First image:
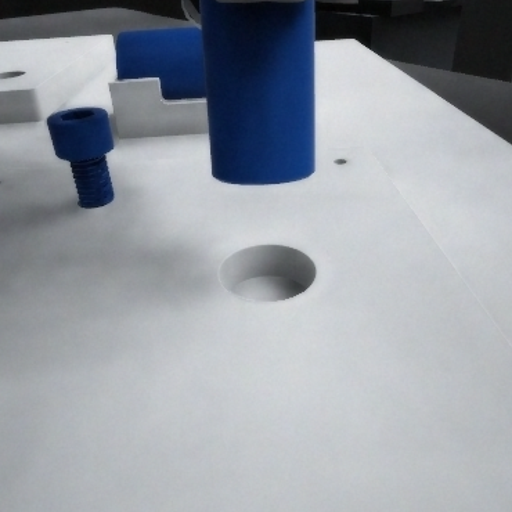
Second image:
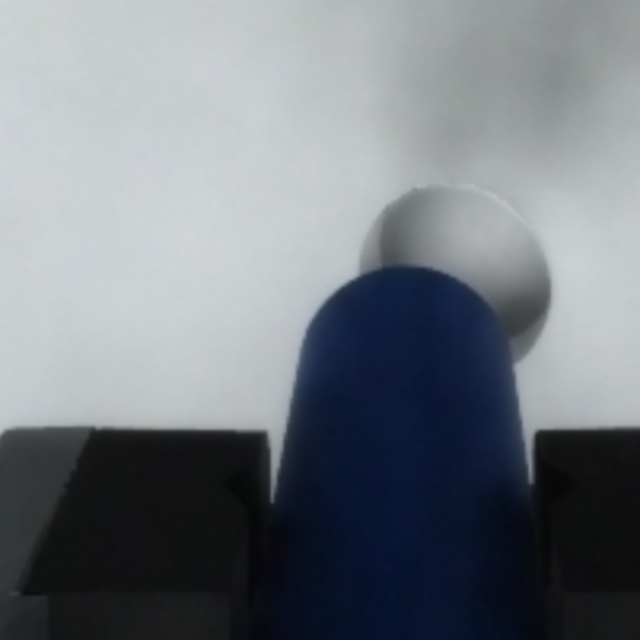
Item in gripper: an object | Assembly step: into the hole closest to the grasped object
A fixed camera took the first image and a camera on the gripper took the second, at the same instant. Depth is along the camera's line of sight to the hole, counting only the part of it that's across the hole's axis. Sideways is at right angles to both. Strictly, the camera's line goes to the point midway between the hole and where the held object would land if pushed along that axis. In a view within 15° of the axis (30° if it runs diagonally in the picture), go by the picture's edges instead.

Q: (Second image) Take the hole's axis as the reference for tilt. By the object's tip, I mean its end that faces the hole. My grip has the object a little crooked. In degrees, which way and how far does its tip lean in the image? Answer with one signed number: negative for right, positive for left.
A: 12°

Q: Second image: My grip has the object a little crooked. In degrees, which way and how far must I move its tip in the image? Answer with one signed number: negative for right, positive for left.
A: -12°
